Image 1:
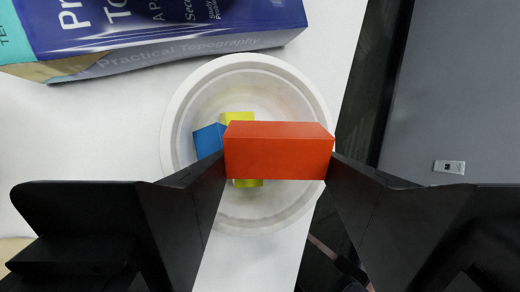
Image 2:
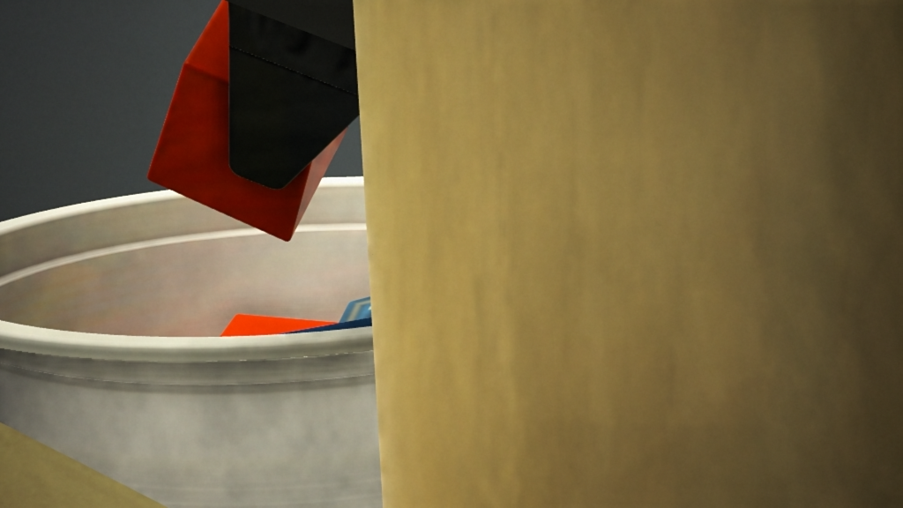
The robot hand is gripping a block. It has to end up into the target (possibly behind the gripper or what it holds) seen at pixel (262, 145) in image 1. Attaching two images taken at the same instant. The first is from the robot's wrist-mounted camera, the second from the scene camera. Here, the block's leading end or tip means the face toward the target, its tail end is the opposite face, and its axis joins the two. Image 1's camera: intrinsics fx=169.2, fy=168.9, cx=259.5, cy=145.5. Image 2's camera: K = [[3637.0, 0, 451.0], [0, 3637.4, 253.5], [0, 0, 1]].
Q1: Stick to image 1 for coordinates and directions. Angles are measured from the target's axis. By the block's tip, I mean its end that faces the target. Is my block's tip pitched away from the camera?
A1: Yes.

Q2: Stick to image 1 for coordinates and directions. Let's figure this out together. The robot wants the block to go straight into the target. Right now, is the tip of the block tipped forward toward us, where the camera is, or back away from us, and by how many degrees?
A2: Back away from us, 20 degrees.

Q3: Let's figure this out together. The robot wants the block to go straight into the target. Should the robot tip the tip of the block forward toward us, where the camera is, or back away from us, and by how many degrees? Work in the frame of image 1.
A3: Forward toward us, 20 degrees.

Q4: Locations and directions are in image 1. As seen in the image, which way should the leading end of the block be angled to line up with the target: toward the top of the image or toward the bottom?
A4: bottom

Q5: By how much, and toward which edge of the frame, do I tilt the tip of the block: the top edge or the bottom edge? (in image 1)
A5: 27° toward the bottom edge

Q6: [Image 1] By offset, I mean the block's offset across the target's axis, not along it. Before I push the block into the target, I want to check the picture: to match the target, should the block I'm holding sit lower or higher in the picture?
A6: lower

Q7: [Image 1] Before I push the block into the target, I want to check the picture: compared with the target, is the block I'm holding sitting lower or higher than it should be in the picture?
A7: higher
